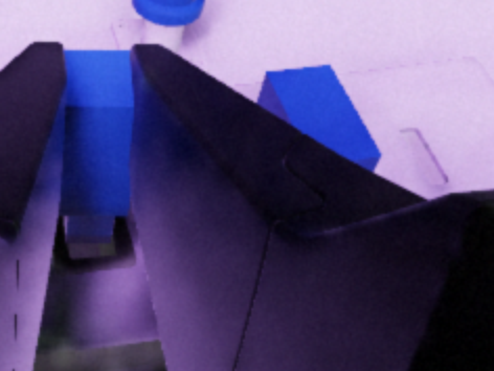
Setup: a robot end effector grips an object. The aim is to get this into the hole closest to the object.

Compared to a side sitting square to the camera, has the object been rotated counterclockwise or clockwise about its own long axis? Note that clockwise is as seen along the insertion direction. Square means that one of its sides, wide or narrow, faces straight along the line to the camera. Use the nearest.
Counterclockwise
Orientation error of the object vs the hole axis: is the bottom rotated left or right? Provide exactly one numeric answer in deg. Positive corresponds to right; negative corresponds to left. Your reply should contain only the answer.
1.0
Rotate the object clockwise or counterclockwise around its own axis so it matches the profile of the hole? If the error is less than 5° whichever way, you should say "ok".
Counterclockwise
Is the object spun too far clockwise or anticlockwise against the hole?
clockwise
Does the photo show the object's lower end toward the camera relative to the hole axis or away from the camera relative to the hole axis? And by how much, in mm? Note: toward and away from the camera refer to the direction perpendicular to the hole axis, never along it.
Toward, 2.0 mm
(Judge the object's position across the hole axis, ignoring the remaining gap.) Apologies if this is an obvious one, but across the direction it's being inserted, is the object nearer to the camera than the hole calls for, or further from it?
nearer
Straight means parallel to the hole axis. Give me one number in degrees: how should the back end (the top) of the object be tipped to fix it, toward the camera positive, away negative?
-5.0°
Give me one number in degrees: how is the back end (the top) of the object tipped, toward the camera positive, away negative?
+5.0°
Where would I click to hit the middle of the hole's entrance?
(83, 207)
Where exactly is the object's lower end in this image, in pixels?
(85, 192)
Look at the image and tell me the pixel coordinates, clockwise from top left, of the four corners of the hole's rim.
(50, 163), (94, 159), (119, 254), (69, 260)
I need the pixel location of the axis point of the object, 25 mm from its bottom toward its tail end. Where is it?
(99, 82)
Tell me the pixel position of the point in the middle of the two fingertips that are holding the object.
(88, 81)
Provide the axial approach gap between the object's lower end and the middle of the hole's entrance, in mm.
6.3 mm
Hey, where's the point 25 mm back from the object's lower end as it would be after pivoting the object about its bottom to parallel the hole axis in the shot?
(104, 71)
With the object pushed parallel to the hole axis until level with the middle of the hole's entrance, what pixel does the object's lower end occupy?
(81, 217)
